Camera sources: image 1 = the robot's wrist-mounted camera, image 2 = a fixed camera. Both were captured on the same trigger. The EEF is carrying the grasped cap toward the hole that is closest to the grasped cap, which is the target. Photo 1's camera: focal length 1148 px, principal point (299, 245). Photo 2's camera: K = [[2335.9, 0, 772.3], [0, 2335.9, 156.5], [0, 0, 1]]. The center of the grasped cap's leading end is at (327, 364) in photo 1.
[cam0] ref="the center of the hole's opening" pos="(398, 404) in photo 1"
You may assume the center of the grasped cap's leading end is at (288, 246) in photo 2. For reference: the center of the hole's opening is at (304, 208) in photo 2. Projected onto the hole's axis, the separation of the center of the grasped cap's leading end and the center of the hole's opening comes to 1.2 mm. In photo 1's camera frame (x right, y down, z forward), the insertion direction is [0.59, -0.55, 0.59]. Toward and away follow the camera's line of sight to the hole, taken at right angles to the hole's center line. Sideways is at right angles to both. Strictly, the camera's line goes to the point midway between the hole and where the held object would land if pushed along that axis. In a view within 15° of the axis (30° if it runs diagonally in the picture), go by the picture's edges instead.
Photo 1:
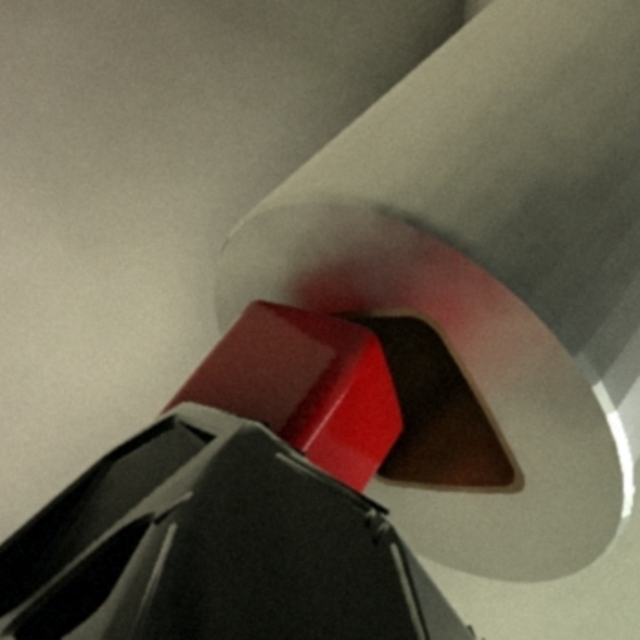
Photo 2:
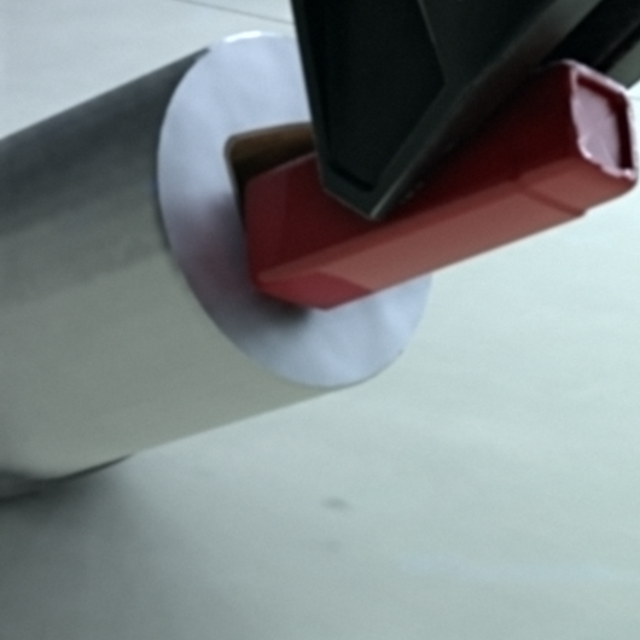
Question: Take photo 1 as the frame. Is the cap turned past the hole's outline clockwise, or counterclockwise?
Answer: clockwise
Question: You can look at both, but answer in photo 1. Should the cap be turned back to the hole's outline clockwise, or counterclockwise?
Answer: counterclockwise
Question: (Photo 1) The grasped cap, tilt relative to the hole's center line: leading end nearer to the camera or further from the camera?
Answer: Nearer
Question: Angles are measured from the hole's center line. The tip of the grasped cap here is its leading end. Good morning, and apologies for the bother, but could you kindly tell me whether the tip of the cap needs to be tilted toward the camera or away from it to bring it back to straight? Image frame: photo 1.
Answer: Away
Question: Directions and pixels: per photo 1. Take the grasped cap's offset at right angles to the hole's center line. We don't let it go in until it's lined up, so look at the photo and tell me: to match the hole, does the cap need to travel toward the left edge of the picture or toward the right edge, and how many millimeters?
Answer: Toward the right edge, 5.5 mm
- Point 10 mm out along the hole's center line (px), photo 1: (314, 502)
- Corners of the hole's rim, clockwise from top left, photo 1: (280, 325), (428, 311), (527, 490), (373, 480)
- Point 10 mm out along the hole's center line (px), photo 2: (381, 179)
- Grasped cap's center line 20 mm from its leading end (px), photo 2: (463, 178)
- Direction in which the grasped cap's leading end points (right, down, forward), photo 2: [-0.84, 0.31, 0.45]
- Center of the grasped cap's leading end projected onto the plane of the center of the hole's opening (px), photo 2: (278, 249)
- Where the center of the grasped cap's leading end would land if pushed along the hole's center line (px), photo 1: (337, 353)
